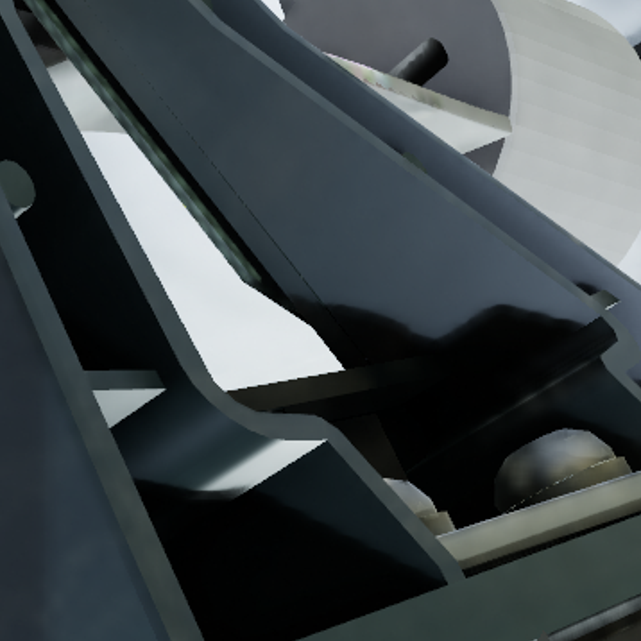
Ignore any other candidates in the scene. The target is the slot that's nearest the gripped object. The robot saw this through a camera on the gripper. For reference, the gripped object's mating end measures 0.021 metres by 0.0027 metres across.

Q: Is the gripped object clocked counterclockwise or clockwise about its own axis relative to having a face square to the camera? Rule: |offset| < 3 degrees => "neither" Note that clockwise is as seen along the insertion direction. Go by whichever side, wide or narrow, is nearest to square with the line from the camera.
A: counterclockwise
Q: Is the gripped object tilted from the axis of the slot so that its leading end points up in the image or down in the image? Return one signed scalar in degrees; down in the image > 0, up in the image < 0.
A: +1
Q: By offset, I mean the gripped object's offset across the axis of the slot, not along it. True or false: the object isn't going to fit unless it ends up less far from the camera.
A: False
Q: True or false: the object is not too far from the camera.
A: True
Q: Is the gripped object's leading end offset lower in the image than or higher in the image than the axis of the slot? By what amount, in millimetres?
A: 3.1 mm lower
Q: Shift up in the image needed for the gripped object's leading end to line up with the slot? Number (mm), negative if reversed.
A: +3.1
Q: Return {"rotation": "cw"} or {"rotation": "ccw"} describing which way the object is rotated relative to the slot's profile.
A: {"rotation": "cw"}
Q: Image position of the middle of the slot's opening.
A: x=371, y=108
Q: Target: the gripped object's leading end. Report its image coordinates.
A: x=434, y=158
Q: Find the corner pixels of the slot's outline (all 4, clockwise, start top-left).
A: x=297, y=152, x=435, y=31, x=450, y=61, x=309, y=182
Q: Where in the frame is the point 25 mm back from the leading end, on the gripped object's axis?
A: x=270, y=104
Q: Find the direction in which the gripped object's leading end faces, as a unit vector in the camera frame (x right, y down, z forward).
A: [0.73, 0.30, 0.62]
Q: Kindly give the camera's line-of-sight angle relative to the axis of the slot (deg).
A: 43
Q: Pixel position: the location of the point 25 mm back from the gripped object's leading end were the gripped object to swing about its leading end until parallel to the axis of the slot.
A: x=269, y=108
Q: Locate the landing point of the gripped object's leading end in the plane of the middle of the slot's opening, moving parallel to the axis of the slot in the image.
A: x=438, y=159
